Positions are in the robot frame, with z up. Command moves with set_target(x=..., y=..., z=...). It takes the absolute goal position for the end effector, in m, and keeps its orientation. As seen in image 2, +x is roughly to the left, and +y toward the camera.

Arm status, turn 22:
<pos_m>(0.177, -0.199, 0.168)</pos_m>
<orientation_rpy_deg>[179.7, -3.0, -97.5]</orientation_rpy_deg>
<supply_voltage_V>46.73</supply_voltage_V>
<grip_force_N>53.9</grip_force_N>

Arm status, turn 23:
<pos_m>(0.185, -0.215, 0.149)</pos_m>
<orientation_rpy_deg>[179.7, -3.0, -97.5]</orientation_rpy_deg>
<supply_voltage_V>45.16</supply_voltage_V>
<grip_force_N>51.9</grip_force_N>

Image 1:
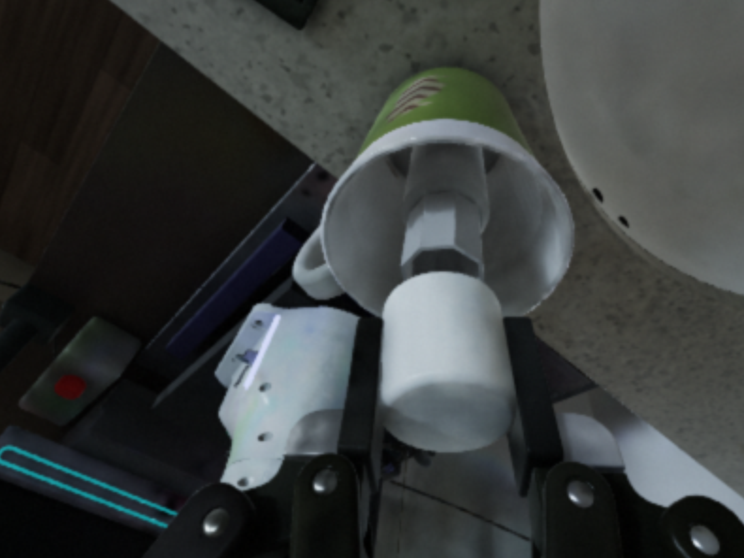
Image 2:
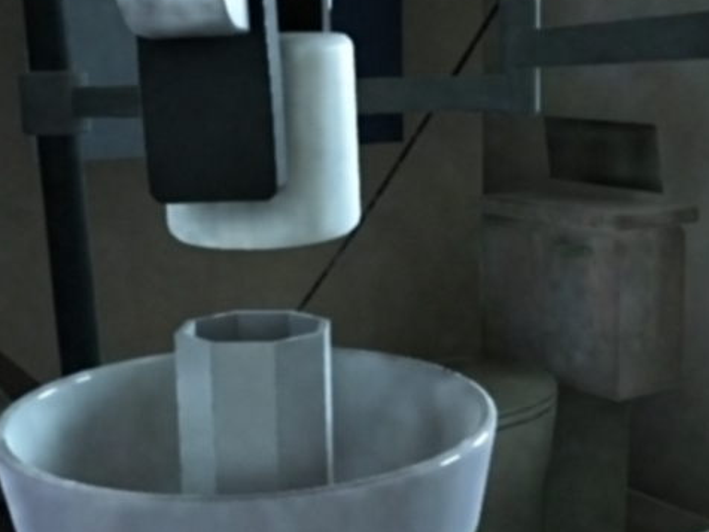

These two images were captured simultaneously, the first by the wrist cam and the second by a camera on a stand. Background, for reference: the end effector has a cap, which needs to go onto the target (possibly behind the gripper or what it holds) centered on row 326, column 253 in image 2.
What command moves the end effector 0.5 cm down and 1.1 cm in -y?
set_target(x=0.185, y=-0.226, z=0.144)
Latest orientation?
[179.7, -3.0, -97.5]
